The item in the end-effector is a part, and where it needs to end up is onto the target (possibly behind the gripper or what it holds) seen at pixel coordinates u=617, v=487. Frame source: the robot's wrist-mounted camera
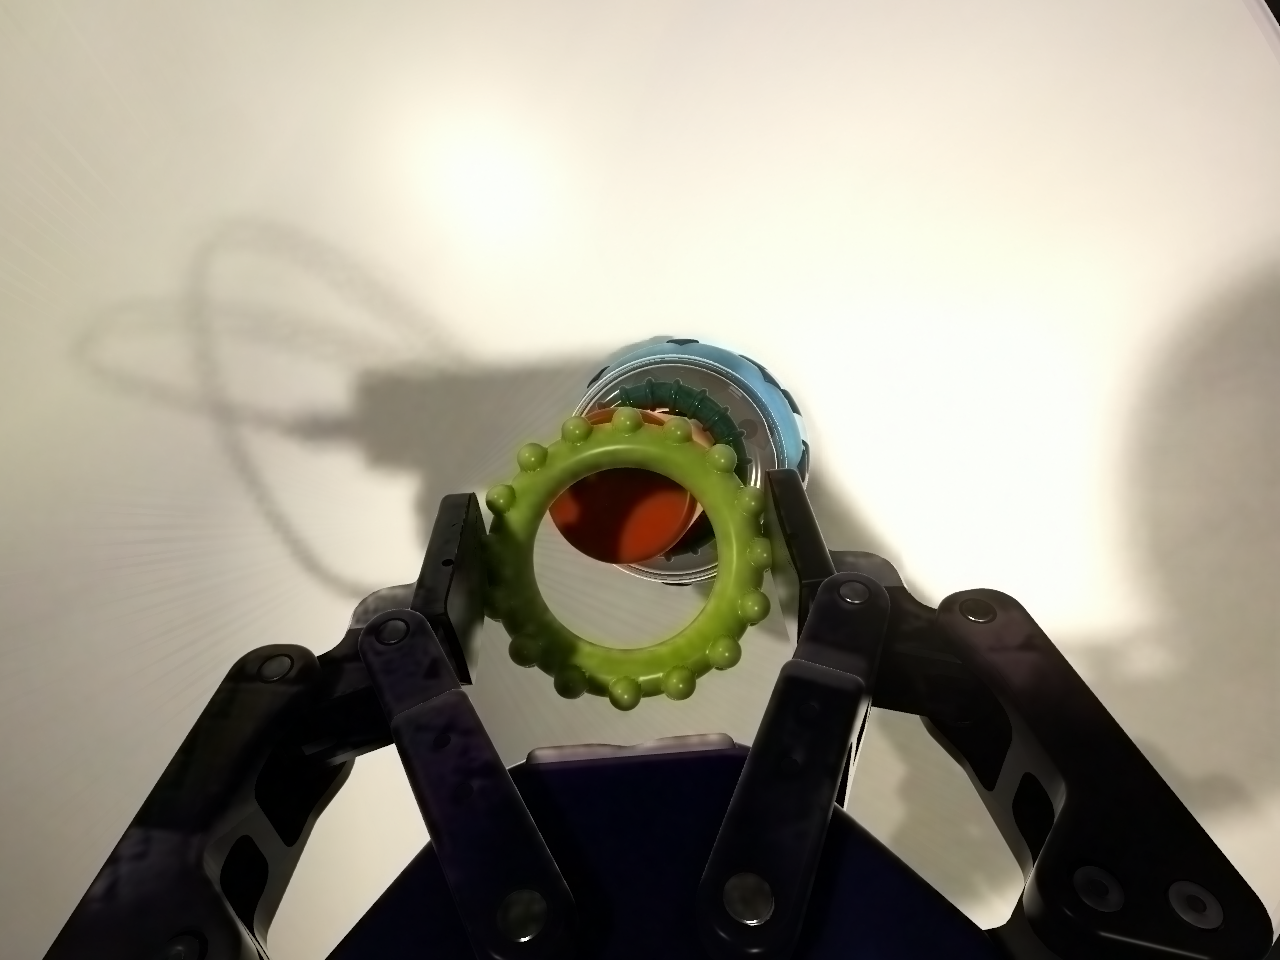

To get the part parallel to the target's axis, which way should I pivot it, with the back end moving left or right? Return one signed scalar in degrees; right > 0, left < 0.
-10
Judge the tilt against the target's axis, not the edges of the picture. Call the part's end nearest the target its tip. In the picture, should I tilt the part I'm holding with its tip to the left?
No
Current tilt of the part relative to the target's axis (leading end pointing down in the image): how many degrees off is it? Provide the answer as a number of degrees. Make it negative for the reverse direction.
18
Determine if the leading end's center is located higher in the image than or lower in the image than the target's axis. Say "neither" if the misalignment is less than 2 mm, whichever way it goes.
Lower
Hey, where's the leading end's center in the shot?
(626, 560)
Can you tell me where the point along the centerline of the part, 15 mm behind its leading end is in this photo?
(625, 550)
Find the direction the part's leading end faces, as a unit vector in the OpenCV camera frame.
[0.01, 0.24, 0.97]
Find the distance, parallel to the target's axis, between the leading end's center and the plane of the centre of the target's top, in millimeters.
Can't tell exactly from nearly end-on: roughly 10 to 30 mm. A side view would help.
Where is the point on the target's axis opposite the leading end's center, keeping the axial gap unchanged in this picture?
(605, 491)
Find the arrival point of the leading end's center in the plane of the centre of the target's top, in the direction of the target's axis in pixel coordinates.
(637, 551)
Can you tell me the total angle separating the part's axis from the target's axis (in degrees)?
21 degrees
